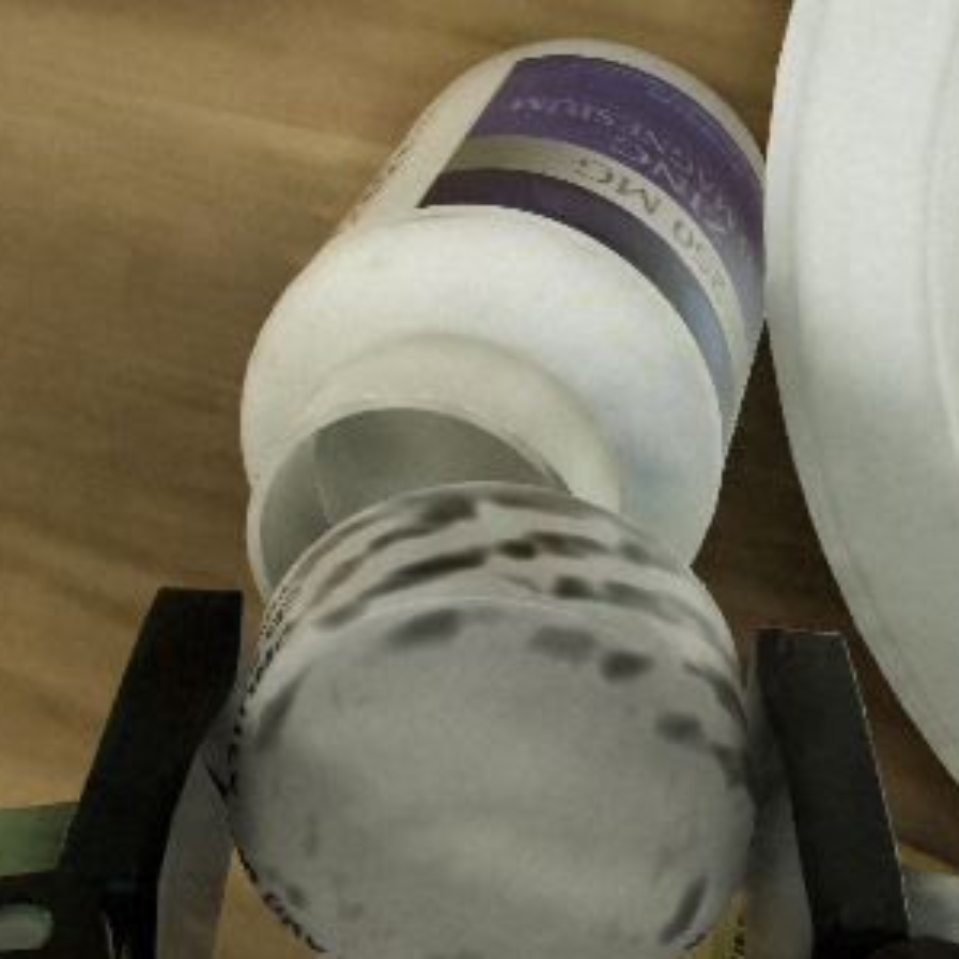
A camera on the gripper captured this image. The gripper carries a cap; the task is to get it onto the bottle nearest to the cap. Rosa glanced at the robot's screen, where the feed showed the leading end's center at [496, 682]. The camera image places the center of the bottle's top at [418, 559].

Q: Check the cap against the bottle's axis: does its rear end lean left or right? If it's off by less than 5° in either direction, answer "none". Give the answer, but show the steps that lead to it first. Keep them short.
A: Leading end at [496, 682]
10 mm back along its center line: [490, 758]
If it were straight, that would be at [468, 753]
The difference has a component of 22.4 px right
At about 13.3 px/mm, that's 22.4 / 13.3 = 1.7 mm
Its rear end leans asin(1.7 / 10) = 10° that way, so its leading end points left
=> Right
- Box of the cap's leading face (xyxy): [257, 472, 739, 876]
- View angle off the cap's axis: 34°
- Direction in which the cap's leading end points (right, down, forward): [0.09, -0.38, 0.92]
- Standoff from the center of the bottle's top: 12.5 mm
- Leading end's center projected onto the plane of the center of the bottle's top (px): [527, 603]
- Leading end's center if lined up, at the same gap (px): [380, 635]
